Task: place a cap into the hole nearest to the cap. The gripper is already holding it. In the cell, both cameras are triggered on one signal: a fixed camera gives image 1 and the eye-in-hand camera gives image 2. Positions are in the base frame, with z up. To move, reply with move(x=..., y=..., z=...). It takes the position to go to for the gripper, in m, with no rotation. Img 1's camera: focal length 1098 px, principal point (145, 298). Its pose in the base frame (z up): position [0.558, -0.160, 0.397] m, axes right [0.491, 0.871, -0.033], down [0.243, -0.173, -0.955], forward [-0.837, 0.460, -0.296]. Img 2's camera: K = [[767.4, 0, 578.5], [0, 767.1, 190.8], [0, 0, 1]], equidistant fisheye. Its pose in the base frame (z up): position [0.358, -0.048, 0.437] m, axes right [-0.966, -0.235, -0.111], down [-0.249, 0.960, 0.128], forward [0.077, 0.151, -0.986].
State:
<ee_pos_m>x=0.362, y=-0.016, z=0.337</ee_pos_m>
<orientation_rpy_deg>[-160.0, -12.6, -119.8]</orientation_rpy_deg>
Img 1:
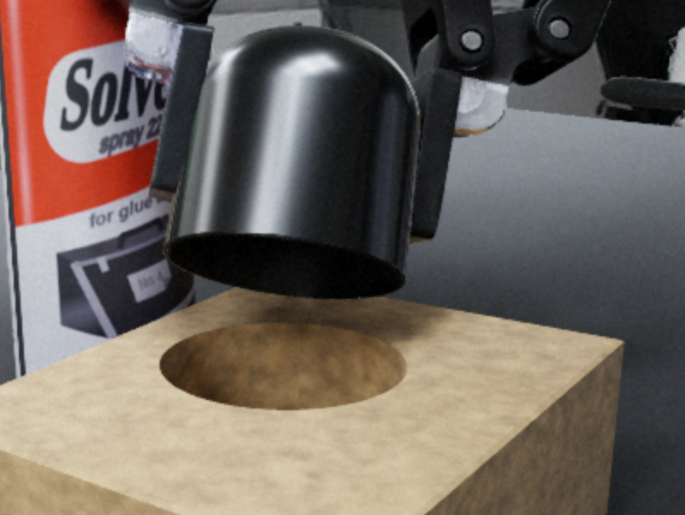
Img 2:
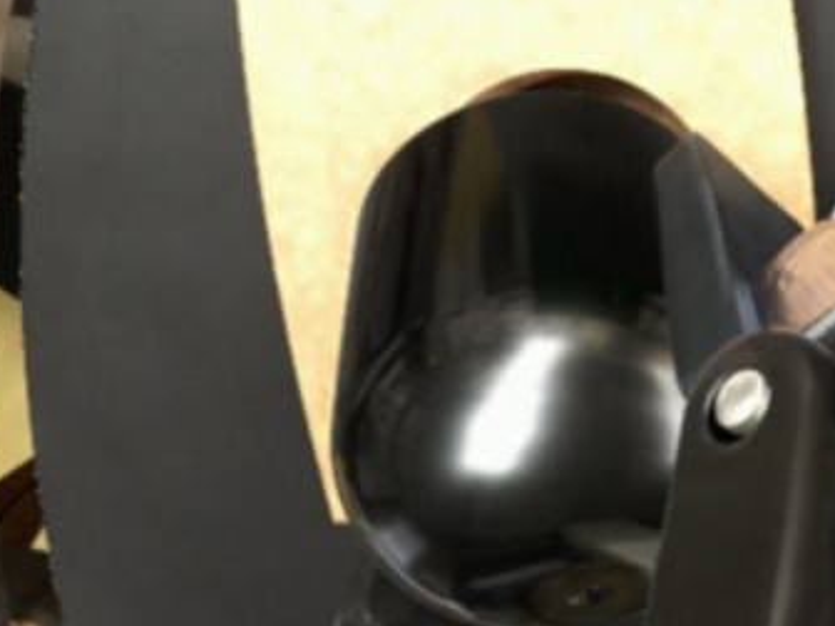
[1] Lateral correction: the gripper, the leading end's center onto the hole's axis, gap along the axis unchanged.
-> move(x=0.362, y=-0.016, z=0.337)
